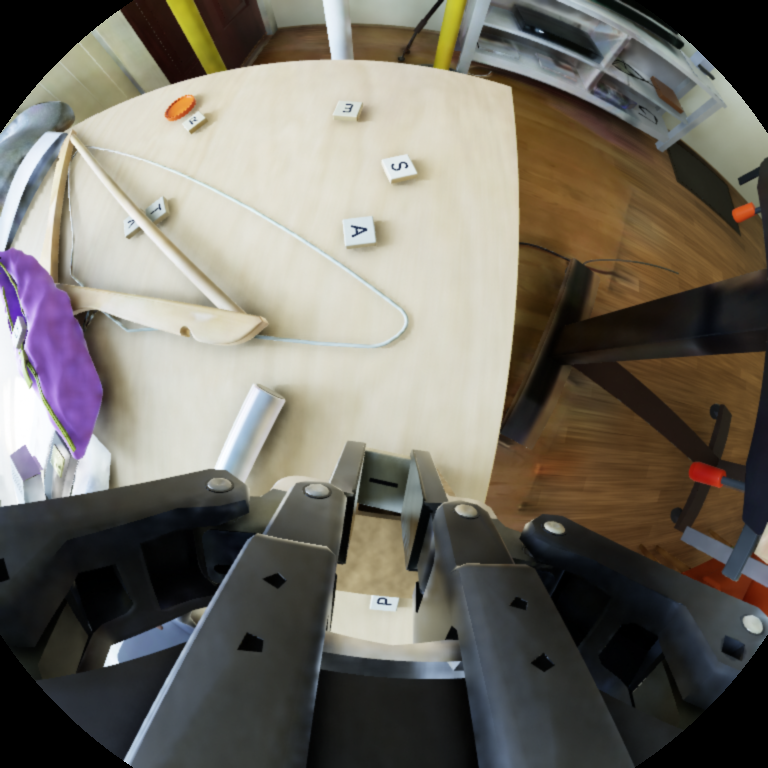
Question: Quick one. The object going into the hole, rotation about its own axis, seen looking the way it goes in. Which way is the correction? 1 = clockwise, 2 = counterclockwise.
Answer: 2

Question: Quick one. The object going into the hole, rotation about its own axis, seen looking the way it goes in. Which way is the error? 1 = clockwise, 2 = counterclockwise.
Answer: 1

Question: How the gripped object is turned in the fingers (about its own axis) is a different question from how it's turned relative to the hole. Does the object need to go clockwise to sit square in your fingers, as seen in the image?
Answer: No

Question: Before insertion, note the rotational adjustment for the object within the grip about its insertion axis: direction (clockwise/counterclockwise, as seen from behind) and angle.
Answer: Counterclockwise, 14°

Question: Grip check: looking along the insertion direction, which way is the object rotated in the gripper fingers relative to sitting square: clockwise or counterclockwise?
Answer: Clockwise

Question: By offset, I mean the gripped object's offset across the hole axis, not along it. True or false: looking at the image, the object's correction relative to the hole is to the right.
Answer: True

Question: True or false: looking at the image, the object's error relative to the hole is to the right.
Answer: False

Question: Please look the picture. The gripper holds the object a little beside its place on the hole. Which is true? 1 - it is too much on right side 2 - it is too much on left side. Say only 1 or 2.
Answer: 2

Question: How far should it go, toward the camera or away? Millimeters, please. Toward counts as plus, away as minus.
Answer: -2.9 mm

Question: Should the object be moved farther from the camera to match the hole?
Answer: Yes
